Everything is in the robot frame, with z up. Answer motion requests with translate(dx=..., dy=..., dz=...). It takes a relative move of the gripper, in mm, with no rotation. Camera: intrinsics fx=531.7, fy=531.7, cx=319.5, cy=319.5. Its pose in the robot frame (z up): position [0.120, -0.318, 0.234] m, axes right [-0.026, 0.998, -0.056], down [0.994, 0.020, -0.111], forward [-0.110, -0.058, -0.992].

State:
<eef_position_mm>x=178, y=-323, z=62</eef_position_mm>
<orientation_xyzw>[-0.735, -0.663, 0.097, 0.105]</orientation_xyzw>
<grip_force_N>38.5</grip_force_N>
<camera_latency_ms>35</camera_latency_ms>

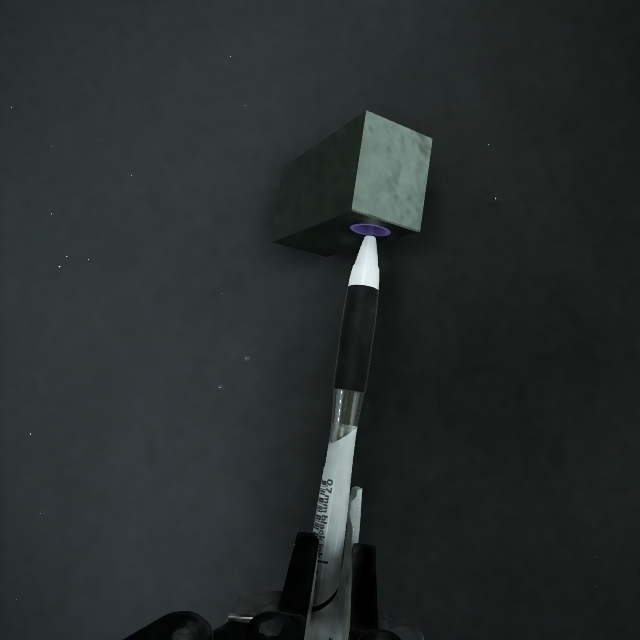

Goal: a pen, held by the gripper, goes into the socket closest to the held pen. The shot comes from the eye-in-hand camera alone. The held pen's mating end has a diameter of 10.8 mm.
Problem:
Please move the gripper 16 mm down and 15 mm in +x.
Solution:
translate(dx=15, dy=0, dz=-16)
